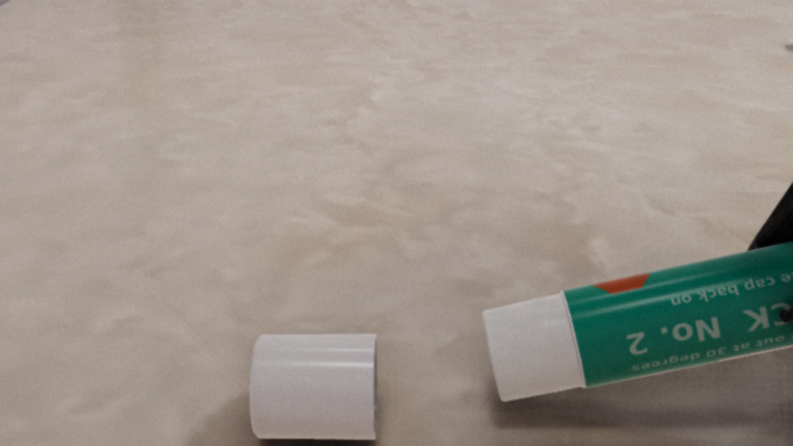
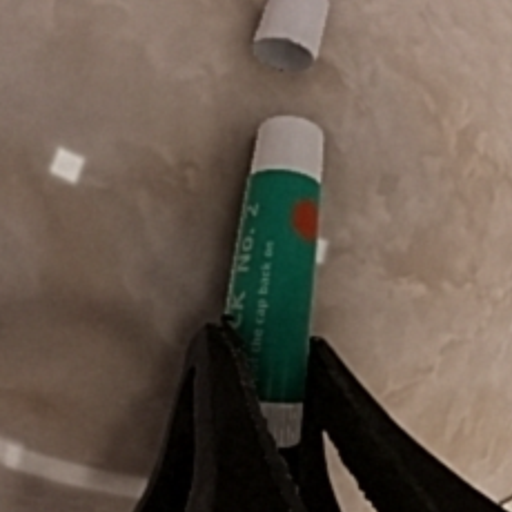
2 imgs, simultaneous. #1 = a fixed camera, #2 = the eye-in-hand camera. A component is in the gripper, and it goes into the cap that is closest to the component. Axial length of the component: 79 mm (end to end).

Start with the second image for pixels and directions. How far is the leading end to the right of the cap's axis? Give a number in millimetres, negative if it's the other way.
8.1
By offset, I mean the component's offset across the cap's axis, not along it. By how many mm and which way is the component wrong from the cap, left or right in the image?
8.1 mm right
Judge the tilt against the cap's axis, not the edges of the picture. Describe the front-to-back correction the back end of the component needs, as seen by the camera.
Leaning away from the camera
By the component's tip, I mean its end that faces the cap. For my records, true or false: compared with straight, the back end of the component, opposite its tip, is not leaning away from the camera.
True
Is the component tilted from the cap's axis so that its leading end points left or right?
left
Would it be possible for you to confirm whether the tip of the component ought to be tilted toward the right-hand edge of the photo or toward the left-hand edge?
It ought to be tilted toward the right-hand edge.
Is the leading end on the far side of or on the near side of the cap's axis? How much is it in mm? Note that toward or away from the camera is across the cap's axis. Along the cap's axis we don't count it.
far side, 2.0 mm
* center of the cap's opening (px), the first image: (375, 386)
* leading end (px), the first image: (491, 356)
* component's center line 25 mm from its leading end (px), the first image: (620, 329)
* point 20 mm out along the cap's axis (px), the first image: (482, 386)
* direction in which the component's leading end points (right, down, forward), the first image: [-0.97, 0.22, 0.11]
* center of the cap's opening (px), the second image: (283, 55)
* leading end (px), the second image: (291, 133)
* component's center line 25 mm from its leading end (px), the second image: (280, 218)
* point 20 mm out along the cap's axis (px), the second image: (265, 116)
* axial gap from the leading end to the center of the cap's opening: 22.3 mm
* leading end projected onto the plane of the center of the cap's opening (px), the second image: (308, 65)
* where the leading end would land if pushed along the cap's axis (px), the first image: (376, 355)
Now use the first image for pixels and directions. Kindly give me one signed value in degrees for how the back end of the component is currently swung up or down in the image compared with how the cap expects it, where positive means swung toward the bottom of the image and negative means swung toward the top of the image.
-12°
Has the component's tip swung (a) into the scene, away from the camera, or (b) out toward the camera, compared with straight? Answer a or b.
a
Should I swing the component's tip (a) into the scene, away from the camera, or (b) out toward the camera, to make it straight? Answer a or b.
b
